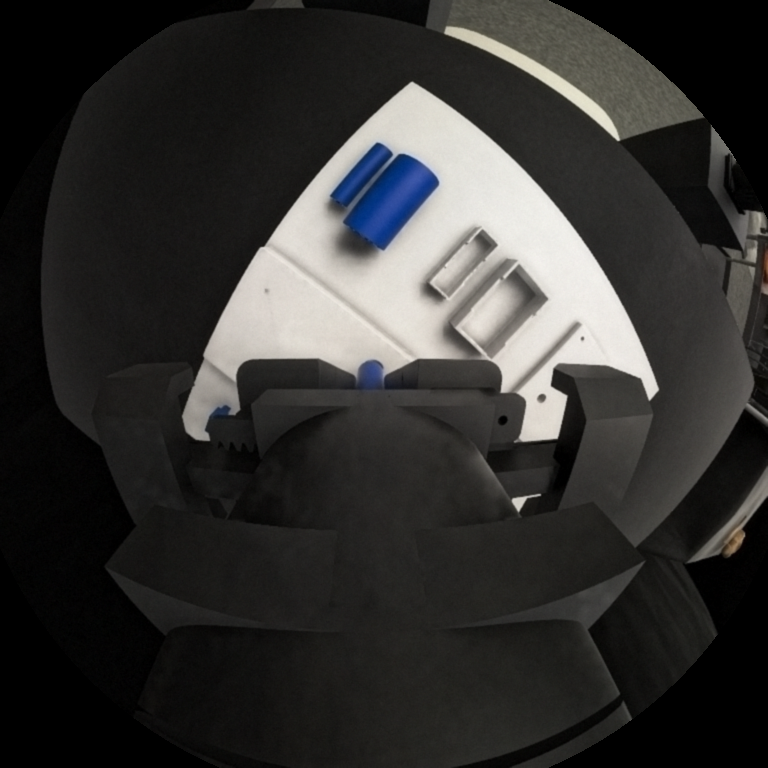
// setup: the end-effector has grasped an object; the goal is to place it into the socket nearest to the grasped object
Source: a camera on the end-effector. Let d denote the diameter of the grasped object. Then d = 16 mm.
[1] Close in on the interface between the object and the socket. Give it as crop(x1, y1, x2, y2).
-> crop(310, 300, 410, 400)
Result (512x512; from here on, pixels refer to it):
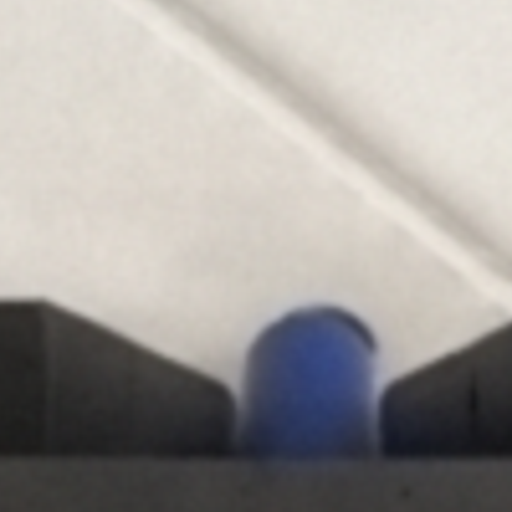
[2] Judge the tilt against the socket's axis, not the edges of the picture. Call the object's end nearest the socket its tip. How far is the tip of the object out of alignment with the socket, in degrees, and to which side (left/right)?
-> 3 degrees, left
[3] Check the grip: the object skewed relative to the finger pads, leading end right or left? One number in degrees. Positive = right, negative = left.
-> 0
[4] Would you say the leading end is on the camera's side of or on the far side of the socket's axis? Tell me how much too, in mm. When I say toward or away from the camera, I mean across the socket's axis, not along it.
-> 11.0 mm to the camera's side
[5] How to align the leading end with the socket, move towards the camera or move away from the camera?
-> Away
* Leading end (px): [308, 374]
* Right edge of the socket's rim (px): [378, 370]
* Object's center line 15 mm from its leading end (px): [307, 428]
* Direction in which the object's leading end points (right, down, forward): [-0.04, -0.43, 0.90]
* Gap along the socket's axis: 29.9 mm
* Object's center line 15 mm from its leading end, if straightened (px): [299, 428]
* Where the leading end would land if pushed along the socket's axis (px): [323, 288]
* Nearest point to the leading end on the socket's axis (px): [304, 456]
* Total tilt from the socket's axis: 4°
